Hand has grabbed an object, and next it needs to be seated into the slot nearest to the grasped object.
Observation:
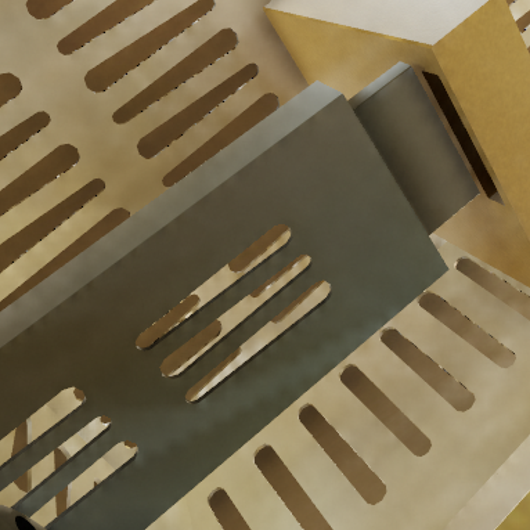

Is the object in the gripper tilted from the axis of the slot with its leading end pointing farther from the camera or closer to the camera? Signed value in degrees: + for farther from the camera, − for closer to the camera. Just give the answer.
-4

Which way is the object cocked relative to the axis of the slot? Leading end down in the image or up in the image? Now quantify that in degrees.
2° down
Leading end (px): (441, 129)
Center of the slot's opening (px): (464, 140)
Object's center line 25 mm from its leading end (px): (357, 196)
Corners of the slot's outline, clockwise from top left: (420, 70), (438, 75), (505, 206), (488, 198)
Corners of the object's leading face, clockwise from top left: (399, 61), (411, 65), (480, 193), (468, 186)
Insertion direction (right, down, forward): [0.73, -0.60, 0.33]
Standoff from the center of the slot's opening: 2.7 mm
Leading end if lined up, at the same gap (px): (456, 147)
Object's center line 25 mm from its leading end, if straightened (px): (361, 198)
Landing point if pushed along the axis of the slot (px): (449, 122)
